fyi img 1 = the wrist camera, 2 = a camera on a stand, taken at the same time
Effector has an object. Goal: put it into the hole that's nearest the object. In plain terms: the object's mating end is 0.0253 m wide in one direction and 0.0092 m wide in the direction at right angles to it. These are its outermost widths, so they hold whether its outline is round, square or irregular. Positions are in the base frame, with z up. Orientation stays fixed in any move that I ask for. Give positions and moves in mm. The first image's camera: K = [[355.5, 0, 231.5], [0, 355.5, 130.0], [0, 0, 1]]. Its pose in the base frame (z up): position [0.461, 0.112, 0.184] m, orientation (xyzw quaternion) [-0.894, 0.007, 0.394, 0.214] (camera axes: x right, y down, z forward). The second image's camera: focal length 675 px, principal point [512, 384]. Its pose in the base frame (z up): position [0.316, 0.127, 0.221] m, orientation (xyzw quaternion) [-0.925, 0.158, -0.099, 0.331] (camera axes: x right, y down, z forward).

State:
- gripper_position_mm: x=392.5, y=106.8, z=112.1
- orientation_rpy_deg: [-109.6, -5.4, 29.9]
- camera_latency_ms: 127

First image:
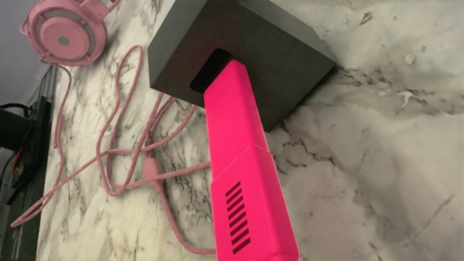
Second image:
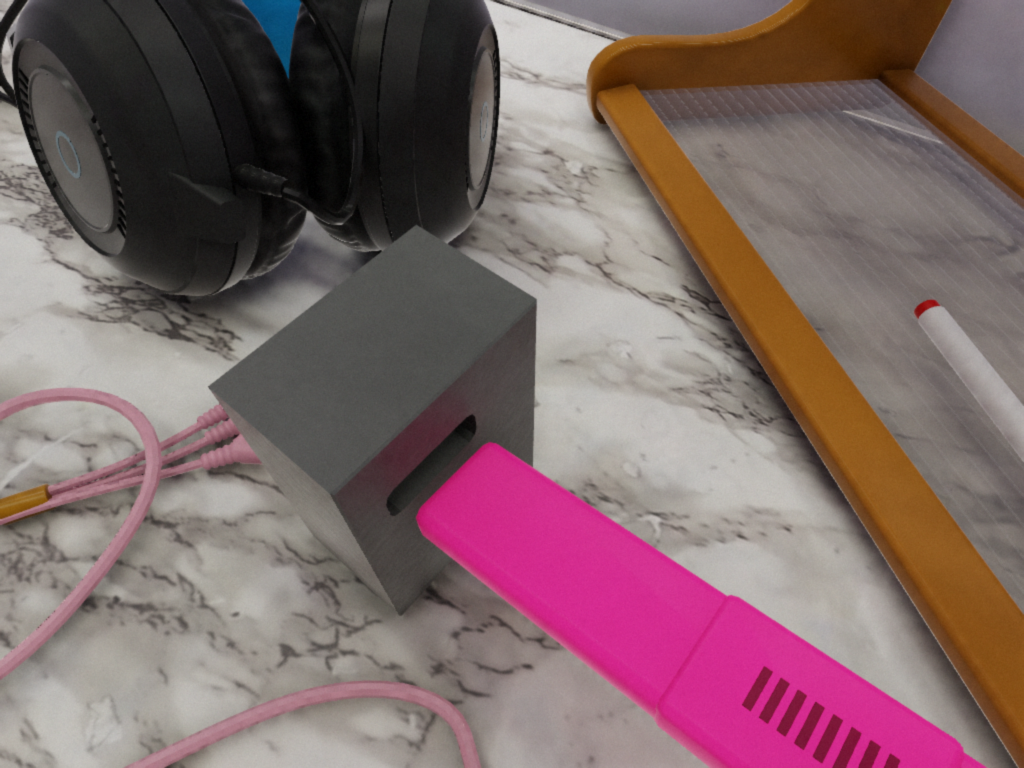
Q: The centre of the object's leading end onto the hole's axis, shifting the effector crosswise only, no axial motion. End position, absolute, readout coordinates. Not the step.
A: x=390.6, y=105.7, z=117.9
